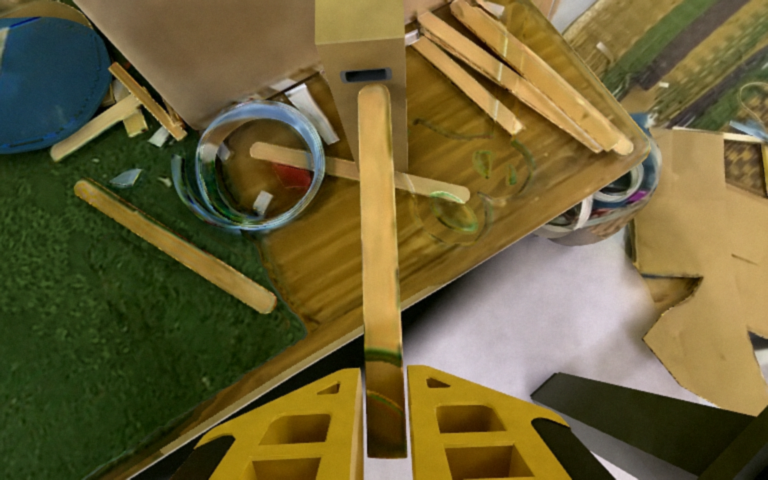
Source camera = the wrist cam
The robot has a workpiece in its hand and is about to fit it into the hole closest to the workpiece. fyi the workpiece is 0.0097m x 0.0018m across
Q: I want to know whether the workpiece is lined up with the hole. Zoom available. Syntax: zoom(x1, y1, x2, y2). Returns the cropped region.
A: zoom(300, 0, 470, 170)
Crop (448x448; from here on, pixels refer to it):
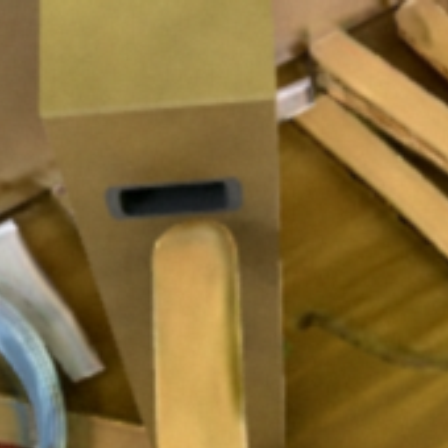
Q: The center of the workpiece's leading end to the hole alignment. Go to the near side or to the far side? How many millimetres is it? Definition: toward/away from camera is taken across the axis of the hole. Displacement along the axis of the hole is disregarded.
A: 1 mm to the far side
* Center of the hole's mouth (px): (174, 199)
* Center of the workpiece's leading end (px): (193, 222)
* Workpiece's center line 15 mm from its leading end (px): (197, 341)
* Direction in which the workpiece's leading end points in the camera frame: [-0.04, -0.97, 0.23]
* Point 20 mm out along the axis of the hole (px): (178, 356)
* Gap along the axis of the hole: 3 mm
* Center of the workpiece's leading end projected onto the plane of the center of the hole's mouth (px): (192, 195)
